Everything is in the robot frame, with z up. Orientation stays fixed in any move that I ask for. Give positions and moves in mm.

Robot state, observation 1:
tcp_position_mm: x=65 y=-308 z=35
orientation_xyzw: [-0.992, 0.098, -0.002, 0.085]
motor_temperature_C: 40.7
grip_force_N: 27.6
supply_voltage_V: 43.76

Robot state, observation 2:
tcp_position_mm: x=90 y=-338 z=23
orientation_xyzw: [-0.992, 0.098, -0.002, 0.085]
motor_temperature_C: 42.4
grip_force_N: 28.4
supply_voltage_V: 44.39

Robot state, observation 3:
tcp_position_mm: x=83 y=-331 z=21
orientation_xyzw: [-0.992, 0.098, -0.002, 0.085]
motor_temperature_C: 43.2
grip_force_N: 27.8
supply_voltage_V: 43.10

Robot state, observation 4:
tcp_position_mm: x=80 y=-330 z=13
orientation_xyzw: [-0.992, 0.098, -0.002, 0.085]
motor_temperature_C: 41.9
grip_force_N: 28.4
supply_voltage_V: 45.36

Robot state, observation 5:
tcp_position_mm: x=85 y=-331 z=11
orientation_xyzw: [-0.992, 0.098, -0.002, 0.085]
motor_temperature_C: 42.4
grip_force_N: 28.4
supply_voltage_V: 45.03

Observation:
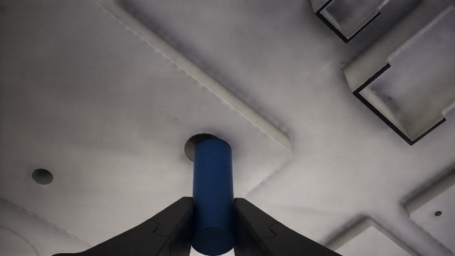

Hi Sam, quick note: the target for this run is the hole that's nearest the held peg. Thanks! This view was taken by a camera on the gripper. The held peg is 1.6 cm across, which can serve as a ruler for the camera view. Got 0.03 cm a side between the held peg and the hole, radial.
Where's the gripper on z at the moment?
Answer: 11
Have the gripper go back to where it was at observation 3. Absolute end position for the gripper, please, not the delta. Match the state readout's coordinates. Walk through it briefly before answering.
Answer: Now at x=85 y=-331 z=11
Move by x=-2 y=0 z=10
x: 85 - 2 = 83
y: -331 + 0 = -331
z: 11 + 10 = 21
=> x=83 y=-331 z=21
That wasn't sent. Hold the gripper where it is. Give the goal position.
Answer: x=85 y=-331 z=11
